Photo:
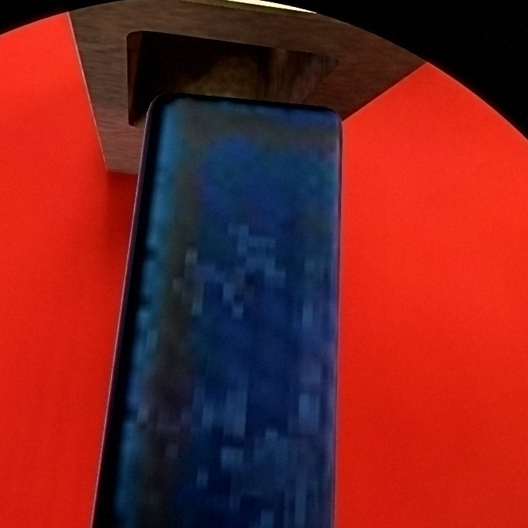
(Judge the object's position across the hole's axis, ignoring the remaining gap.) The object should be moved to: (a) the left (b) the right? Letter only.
a
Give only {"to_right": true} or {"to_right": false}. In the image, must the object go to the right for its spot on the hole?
{"to_right": false}
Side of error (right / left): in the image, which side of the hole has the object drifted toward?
Right
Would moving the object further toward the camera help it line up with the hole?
Yes
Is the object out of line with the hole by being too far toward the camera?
No
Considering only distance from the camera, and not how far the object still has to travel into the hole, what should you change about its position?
Move it closer to the camera
